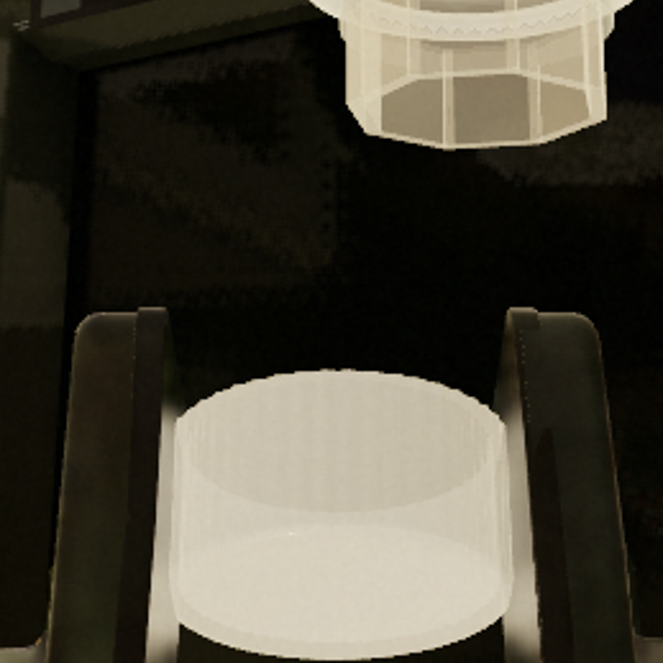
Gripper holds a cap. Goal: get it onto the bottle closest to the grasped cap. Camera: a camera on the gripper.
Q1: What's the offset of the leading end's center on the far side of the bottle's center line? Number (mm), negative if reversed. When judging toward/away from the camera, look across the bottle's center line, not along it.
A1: -0.5
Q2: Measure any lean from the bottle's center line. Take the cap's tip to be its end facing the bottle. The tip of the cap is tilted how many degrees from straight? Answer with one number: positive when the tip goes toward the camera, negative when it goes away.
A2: -20°
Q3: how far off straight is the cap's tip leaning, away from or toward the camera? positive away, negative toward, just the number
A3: +20°
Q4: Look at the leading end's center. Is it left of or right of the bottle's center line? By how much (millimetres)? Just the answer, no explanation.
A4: Left, 12.5 mm
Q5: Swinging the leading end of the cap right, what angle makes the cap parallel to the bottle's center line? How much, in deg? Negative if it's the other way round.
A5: +1
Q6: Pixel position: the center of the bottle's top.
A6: (479, 111)
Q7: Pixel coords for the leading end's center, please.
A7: (339, 450)
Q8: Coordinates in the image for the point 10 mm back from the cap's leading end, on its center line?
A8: (339, 563)
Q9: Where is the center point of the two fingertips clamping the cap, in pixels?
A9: (338, 367)
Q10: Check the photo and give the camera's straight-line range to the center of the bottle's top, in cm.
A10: 14.8 cm
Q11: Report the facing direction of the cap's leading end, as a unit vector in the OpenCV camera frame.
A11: [-0.02, -0.83, 0.56]
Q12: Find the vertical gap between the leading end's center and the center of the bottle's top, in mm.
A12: 30.1 mm
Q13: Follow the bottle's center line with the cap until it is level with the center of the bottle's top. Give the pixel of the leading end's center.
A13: (339, 111)
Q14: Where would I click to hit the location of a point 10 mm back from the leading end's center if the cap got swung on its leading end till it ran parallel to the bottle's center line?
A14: (339, 571)
